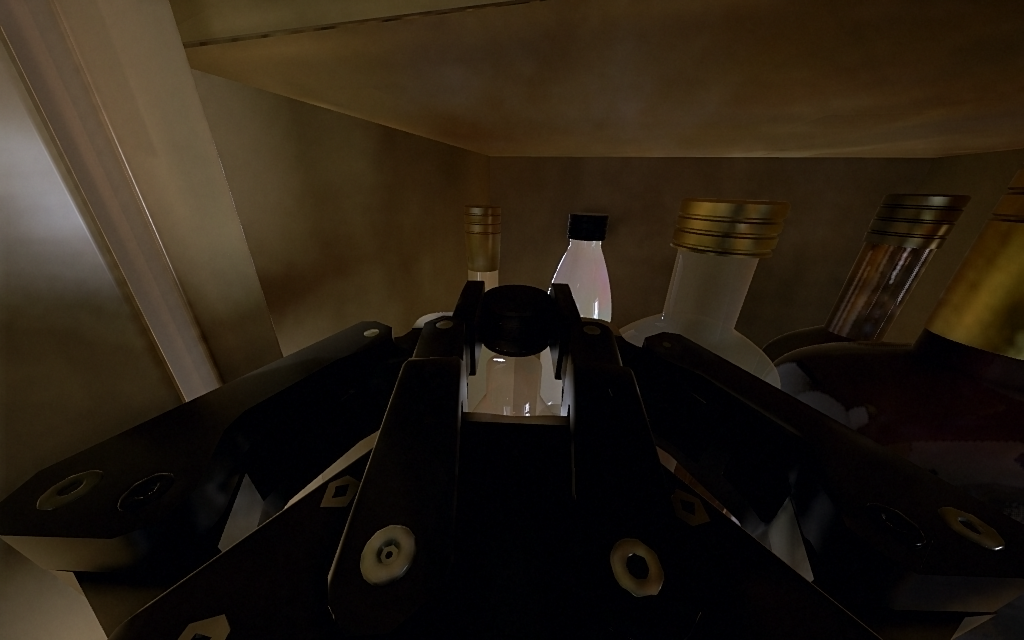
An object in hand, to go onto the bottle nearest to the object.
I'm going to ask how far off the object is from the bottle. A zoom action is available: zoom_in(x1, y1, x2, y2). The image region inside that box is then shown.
zoom_in(440, 280, 580, 420)
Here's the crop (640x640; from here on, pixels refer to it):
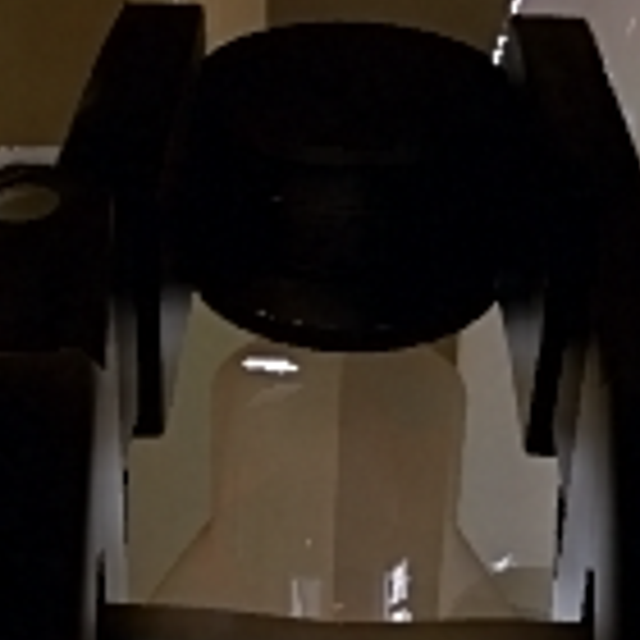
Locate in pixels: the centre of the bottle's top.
x=339, y=388
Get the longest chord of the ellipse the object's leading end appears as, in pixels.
318 px
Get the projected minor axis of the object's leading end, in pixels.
165 px
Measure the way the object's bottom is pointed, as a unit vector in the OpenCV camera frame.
[-0.03, 0.88, 0.47]
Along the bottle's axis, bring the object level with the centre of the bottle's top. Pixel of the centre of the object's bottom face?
x=341, y=388
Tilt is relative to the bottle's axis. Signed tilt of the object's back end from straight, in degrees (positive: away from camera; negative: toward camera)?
-4°
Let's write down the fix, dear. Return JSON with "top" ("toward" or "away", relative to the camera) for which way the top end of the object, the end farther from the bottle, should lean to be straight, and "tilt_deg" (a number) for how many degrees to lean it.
{"top": "away", "tilt_deg": 4}
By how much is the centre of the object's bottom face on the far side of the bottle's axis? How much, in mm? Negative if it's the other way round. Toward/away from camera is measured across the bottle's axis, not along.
0.0
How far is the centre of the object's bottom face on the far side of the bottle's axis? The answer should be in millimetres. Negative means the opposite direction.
0.0
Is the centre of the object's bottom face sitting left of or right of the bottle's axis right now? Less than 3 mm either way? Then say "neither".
neither
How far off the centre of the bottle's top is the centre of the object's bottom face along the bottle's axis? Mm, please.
13.8 mm
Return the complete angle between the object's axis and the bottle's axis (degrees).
4°
